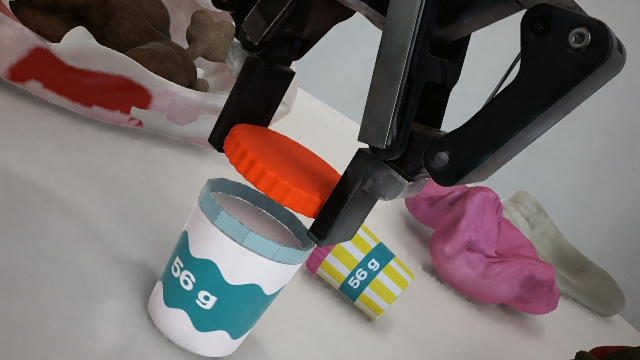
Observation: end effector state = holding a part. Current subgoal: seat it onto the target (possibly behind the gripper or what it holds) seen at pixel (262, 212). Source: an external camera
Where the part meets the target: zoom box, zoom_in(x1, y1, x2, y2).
zoom_in(130, 70, 380, 320)
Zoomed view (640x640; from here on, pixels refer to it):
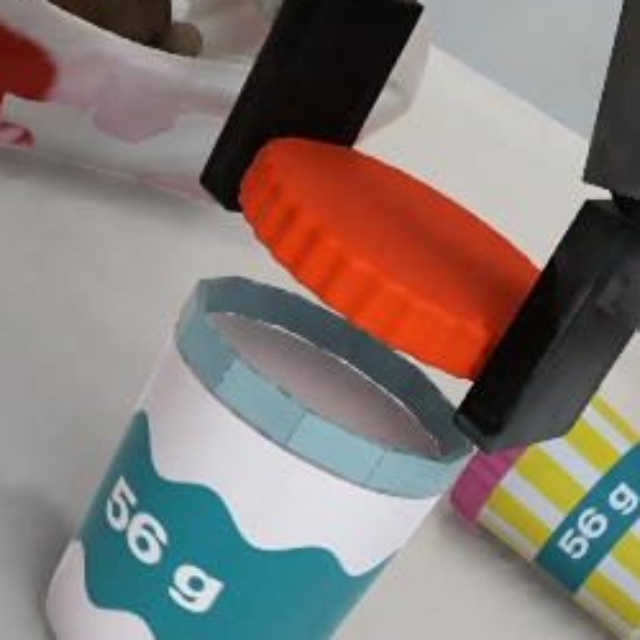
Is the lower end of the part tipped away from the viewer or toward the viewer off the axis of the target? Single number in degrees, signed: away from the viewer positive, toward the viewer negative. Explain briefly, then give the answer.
Lower end at (397, 280)
10 mm back along its center line: (433, 223)
If it were straight, that would be at (433, 221)
The difference has a component of 1.0 px toward the viewer
At about 1.42 px/mm, that's 1.0 / 1.42 = 0.7 mm
Its upper end leans asin(0.7 / 10) = 4° that way, so its lower end points away from the viewer
So: 4
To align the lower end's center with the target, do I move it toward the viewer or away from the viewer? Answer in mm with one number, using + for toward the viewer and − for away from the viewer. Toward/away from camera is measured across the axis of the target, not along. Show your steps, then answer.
Lower end at (397, 280), target at (338, 365)
Gap along the axis ≈ 14.1 mm
Pushed straight on, it lands at (347, 360)
Its miss has a component of 8.9 px away from the viewer
Scale that way ≈ 2.12 px/mm
Offset = 8.9 / 2.12 = 4.2 mm
So: 4.2
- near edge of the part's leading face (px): (364, 334)
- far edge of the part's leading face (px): (424, 236)
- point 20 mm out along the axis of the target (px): (410, 248)
